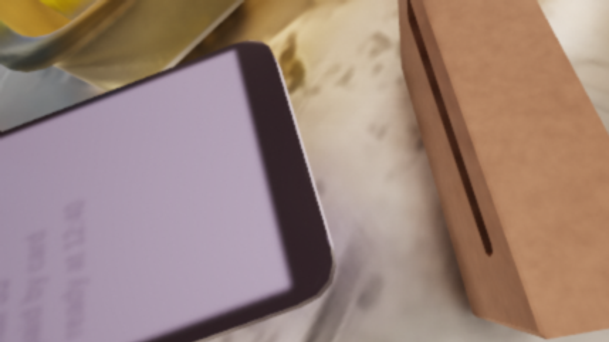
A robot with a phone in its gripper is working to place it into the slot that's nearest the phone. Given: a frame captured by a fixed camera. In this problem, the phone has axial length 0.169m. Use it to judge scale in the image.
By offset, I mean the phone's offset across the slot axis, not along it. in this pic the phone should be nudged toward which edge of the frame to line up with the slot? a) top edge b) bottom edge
b
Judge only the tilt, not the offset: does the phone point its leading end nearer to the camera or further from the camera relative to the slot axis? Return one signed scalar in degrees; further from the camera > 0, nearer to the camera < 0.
5.9
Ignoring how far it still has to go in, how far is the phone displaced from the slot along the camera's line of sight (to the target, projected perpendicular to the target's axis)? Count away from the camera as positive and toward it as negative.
-6 mm
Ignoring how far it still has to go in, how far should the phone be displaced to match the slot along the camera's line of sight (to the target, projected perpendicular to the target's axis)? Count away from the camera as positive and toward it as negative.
+6 mm
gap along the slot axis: 36 mm
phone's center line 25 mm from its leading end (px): [208, 177]
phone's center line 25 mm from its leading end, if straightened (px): [209, 166]
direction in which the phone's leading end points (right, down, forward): [0.94, -0.34, -0.02]
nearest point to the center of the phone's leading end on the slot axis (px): [308, 144]
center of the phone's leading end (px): [302, 142]
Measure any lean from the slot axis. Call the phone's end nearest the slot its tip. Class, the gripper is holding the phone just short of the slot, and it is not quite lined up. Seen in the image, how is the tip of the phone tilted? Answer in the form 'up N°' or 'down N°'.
up 5.9°
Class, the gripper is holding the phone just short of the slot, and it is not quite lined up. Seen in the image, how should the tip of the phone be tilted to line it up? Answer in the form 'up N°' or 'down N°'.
down 5.9°
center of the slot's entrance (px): [441, 110]
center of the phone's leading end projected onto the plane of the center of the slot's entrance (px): [446, 105]
